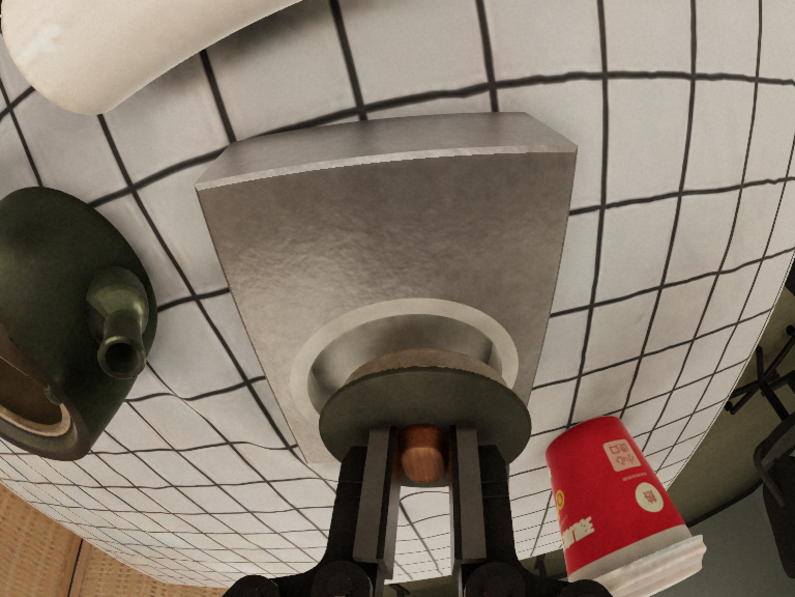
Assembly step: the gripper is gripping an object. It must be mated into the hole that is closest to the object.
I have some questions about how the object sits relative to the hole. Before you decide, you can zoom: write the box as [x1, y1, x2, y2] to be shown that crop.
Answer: [210, 190, 580, 560]
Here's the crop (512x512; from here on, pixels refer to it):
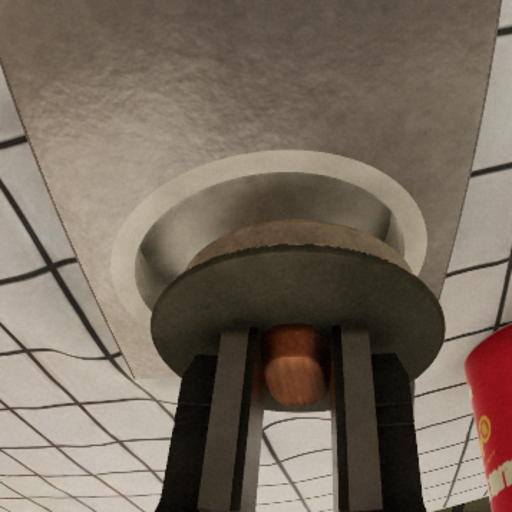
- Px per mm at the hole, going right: 4.4
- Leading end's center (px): (298, 301)
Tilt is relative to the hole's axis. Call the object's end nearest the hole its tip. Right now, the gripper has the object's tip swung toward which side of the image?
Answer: Right
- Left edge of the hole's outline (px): (139, 294)
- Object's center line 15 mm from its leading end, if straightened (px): (308, 359)
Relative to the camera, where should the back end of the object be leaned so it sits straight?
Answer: Away from the camera
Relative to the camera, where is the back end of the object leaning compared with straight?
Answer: Toward the camera
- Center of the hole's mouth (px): (272, 276)
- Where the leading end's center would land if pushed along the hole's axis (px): (293, 274)
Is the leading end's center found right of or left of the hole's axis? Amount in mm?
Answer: 4.9 mm right
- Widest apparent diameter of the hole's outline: 272 px
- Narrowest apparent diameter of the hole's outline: 174 px
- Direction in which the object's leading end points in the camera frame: [0.06, -0.61, 0.79]
